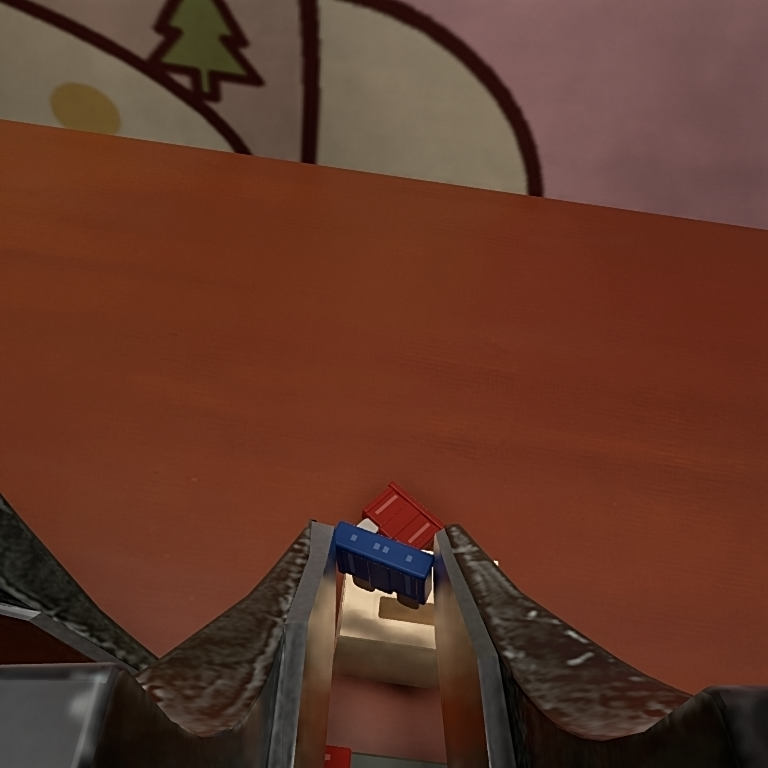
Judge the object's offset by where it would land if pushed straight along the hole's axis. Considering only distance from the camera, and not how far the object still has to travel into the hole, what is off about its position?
It is too close to the camera
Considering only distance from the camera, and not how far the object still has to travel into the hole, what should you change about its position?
Move it farther from the camera
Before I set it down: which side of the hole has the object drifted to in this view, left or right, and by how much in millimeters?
Left, 8.2 millimeters
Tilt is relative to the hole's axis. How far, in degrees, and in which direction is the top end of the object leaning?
9.6° to the left
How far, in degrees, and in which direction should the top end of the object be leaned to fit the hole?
9.6° to the right
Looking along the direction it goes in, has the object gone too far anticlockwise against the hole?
No
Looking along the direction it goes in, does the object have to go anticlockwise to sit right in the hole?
Yes
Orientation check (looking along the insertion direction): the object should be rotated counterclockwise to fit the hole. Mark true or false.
True
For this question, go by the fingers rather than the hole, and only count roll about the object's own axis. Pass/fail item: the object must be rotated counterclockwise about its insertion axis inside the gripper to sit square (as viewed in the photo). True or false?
True
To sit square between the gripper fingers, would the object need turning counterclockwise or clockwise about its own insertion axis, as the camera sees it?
Counterclockwise
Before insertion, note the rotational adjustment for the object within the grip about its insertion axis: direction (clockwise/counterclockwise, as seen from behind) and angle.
Counterclockwise, 24.6°
